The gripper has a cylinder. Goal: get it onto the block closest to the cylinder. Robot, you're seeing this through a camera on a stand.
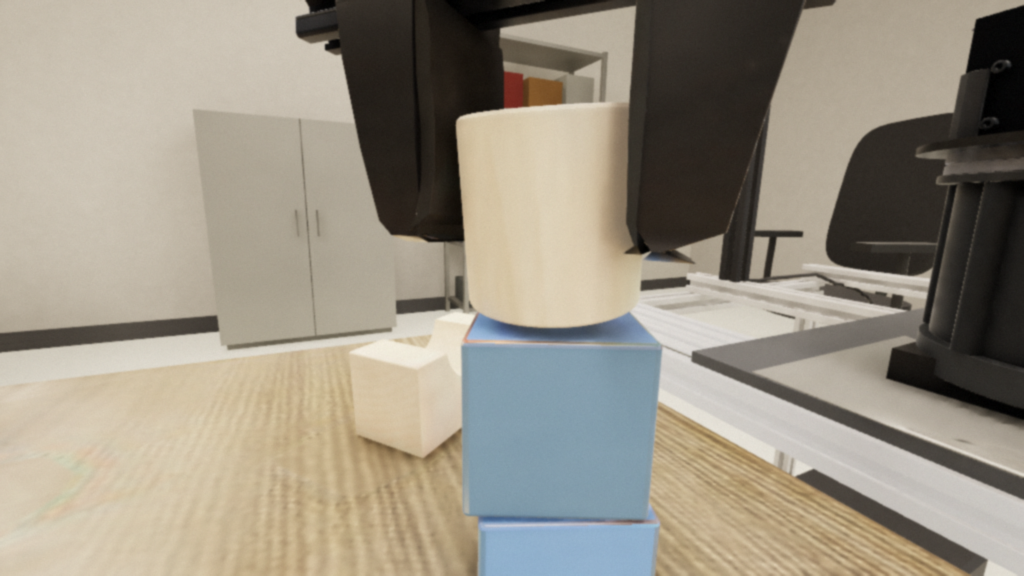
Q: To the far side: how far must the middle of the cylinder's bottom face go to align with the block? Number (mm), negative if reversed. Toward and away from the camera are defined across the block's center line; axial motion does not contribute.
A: 0.2
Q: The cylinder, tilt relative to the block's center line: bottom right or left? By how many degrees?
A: 3° right
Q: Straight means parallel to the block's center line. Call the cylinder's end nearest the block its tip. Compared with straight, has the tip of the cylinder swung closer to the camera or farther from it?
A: farther
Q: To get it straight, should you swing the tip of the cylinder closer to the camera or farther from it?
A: closer
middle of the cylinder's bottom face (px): [552, 295]
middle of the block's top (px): [555, 316]
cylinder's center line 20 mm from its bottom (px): [551, 178]
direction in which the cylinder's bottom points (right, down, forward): [0.04, 0.95, 0.32]
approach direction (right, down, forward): [-0.02, 0.98, 0.20]
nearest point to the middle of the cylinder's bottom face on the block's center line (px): [556, 295]
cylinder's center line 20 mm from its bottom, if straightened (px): [557, 178]
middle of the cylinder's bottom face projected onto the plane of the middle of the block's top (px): [552, 317]
